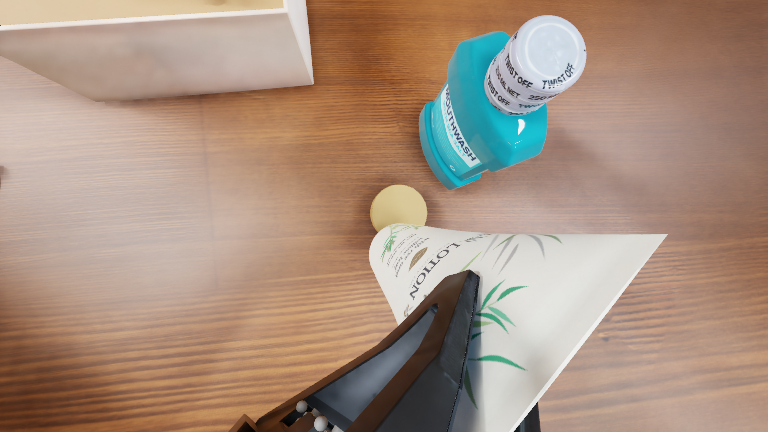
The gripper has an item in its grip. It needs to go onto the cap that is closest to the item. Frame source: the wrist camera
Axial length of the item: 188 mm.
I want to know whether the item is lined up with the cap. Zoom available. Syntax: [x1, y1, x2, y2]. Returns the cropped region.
[300, 150, 500, 350]
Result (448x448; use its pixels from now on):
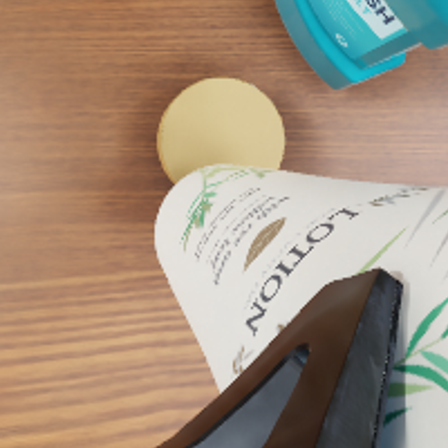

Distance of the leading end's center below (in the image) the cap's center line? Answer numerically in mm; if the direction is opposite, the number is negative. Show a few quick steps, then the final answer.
Leading end at [223, 233], cap at [223, 139]
Gap along the axis ≈ 15.7 mm
Pushed straight on, it lands at [217, 230]
Its miss has a component of 90.5 px toward the bottom of the picture
Scale that way ≈ 2.71 px/mm
Offset = 90.5 / 2.71 = 33.4 mm
Answer: 33.4

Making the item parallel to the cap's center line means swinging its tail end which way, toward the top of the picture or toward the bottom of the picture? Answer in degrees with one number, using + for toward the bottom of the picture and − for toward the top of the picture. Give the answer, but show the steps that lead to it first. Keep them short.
Leading end at [223, 233]
50 mm back along its center line: [259, 257]
If it were straight, that would be at [245, 246]
The difference has a component of 11.2 px toward the bottom of the picture
At about 3.57 px/mm, that's 11.2 / 3.57 = 3.1 mm
Its tail end leans asin(3.1 / 50) = 4° that way, so its leading end points toward the top of the picture
Answer: -4

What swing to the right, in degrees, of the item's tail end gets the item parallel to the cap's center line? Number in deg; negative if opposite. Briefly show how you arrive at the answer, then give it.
Leading end at [223, 233]
50 mm back along its center line: [259, 257]
If it were straight, that would be at [245, 246]
The difference has a component of 14.2 px to the right
At about 3.51 px/mm, that's 14.2 / 3.51 = 4.0 mm
Its tail end leans asin(4.0 / 50) = 5° that way, so its leading end points to the left
Answer: -5
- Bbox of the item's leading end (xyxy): [154, 164, 289, 301]
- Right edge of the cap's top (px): [286, 139]
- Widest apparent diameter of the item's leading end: 138 px
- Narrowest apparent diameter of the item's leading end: 133 px
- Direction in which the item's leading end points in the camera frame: [-0.16, -0.02, 0.99]
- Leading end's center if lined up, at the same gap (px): [228, 137]
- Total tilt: 6°
